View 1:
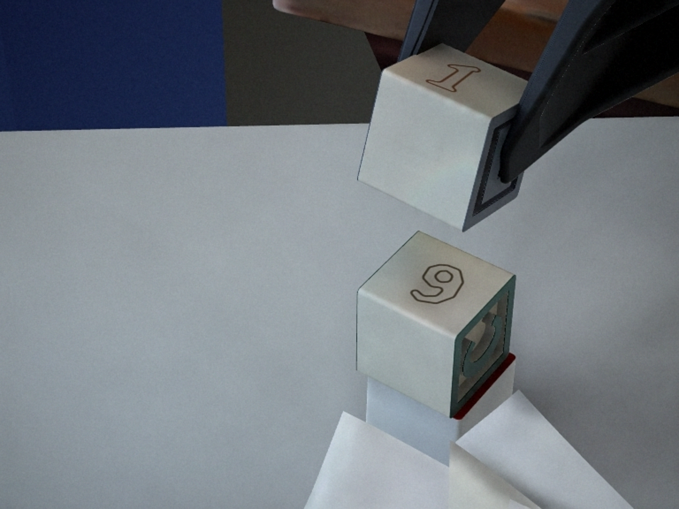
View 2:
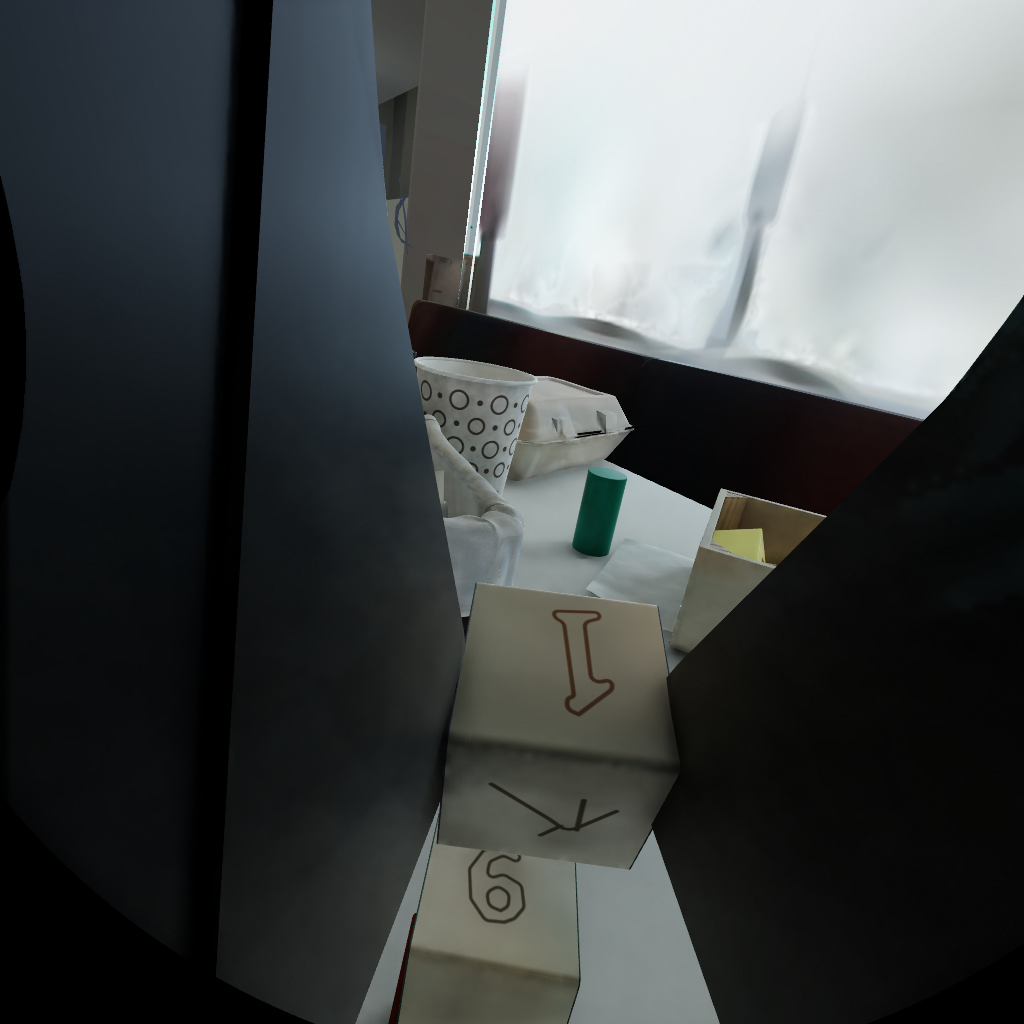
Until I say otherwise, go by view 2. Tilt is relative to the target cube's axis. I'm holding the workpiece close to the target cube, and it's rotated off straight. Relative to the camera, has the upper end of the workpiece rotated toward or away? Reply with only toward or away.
toward

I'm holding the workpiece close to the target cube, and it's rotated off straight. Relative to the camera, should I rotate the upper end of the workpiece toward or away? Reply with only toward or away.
away

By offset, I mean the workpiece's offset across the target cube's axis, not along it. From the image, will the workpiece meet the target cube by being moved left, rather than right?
Yes

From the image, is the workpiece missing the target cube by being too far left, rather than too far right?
No

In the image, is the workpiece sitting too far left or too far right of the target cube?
Right

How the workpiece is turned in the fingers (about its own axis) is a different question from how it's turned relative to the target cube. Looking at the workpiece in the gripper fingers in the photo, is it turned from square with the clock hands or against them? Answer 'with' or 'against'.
against
